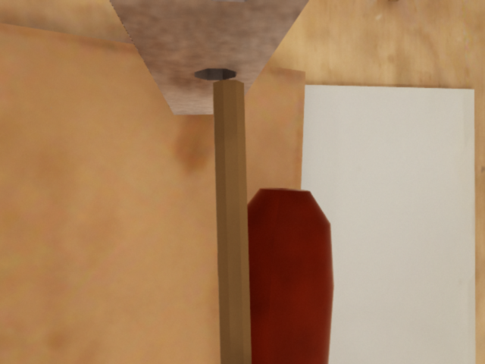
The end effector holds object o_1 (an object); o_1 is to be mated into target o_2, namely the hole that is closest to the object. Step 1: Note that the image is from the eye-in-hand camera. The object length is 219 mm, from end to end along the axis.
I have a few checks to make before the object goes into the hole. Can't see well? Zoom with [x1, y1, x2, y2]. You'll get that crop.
[160, 30, 320, 190]
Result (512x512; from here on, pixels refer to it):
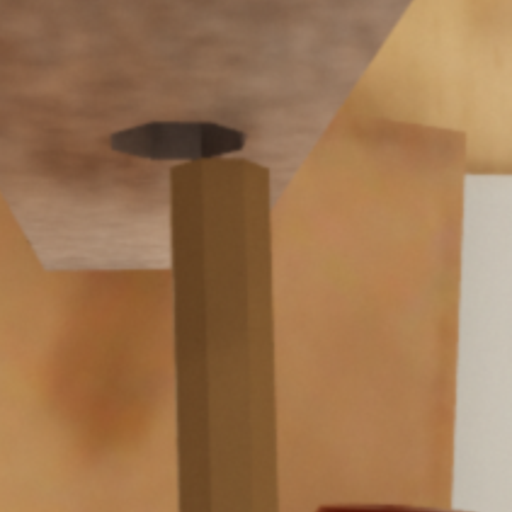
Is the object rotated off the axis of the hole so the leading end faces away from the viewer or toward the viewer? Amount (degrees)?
4 degrees away
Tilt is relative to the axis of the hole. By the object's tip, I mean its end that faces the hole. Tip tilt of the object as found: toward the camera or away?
As found, the tip is tilted 4° away from the camera.
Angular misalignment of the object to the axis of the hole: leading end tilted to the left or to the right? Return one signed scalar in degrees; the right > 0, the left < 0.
+1
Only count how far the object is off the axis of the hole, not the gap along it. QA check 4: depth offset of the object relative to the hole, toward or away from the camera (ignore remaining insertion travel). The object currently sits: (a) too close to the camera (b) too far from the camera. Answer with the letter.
a
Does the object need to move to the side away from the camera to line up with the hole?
Yes
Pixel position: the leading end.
(218, 174)
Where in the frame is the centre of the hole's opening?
(178, 142)
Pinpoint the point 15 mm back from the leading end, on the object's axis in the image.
(223, 345)
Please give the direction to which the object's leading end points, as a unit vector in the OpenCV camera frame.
[-0.03, -1.00, 0.00]
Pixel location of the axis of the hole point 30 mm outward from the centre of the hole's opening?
(191, 470)
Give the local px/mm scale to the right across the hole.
11.0
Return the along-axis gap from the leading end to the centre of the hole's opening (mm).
4
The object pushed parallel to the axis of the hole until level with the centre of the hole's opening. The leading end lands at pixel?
(216, 128)
